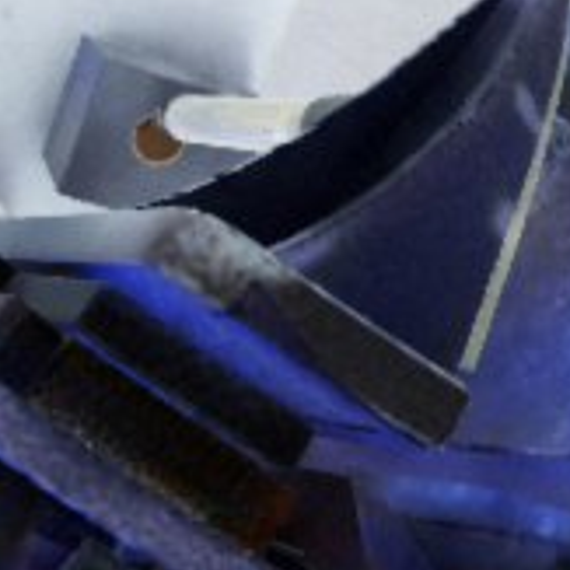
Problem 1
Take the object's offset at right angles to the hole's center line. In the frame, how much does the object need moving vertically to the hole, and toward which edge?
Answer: 5.5 mm, toward the bottom edge
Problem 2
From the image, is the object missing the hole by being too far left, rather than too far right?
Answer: No
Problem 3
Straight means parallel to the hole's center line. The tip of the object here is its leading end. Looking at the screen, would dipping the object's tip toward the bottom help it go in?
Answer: No
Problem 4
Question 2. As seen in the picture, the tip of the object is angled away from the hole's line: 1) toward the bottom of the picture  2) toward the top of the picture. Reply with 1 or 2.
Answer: 1
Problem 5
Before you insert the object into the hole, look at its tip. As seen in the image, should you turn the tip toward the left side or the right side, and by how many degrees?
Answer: The right side, 7 degrees
